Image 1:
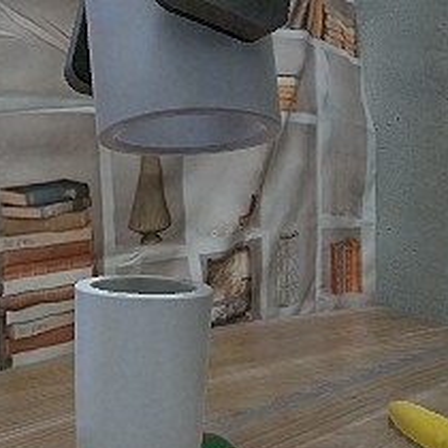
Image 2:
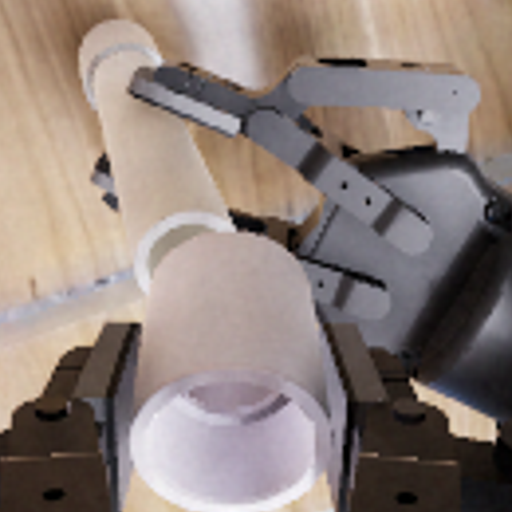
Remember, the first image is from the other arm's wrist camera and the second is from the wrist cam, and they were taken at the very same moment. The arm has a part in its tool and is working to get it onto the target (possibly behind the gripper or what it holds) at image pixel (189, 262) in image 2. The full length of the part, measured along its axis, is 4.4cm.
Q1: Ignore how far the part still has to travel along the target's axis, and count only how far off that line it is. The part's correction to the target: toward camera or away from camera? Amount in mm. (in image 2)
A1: Away from camera, 5.8 mm.
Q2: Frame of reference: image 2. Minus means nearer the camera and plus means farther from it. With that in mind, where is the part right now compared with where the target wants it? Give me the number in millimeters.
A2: -5.8 mm
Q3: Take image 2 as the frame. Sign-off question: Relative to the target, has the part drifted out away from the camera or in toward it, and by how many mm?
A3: In toward the camera, 5.8 mm
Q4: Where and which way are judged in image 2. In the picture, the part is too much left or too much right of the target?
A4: Too much right
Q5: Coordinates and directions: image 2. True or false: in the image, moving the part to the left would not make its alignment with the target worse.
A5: True
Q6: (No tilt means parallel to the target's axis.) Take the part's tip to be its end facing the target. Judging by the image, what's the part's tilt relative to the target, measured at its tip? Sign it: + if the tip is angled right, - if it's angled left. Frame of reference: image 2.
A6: 11°
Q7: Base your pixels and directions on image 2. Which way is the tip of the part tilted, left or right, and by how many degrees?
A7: Right, 11 degrees
